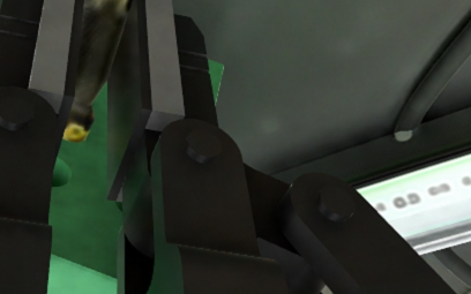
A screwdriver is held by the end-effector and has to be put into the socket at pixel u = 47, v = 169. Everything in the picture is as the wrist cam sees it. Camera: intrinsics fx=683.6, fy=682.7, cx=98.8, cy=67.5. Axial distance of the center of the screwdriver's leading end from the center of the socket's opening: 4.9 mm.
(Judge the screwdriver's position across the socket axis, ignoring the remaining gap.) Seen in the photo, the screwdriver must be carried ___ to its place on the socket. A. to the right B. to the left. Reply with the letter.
B
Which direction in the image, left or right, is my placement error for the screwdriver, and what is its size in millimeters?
Right, 2.1 mm
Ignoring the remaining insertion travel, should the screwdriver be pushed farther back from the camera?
No.
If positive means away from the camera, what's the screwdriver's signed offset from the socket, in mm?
+7.8 mm
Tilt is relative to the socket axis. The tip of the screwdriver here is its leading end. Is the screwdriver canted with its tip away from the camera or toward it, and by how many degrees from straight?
Tip away from the camera, 2°
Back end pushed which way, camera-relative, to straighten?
Away from the camera.
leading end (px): (67, 131)
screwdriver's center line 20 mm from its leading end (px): (86, 63)
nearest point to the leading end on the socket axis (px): (51, 154)
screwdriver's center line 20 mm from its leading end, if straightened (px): (86, 61)
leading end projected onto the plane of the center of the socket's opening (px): (63, 147)
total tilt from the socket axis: 2°
